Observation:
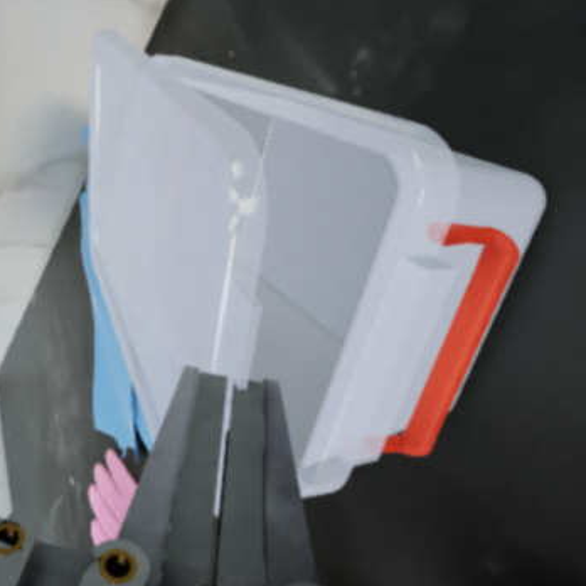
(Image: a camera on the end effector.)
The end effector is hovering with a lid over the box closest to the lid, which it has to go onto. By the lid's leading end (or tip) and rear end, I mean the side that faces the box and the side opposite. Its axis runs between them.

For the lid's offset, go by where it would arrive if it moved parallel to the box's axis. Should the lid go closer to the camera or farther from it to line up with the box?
Closer
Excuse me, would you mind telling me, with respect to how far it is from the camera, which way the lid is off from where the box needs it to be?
Too far from the camera
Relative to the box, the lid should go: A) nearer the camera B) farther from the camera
A
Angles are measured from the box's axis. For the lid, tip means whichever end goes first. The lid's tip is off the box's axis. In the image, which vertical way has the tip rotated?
Up
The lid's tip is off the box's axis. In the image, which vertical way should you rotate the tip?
Down
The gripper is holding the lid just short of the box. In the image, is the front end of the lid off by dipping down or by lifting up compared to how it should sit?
up
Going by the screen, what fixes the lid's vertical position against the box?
Bring it lower
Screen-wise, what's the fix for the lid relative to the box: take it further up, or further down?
Take it further down on the screen.
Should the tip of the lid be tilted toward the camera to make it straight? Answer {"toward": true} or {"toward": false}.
{"toward": false}
